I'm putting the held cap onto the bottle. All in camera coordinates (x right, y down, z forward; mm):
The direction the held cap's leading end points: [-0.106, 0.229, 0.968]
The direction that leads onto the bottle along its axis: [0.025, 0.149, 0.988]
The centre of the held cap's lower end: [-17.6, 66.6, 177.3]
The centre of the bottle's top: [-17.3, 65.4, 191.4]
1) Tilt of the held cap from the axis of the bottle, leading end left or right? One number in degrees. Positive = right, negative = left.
-7.5
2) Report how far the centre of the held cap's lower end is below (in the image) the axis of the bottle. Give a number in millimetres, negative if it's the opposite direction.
3.3
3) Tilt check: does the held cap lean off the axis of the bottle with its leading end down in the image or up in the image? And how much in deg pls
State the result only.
Down, 4.7°
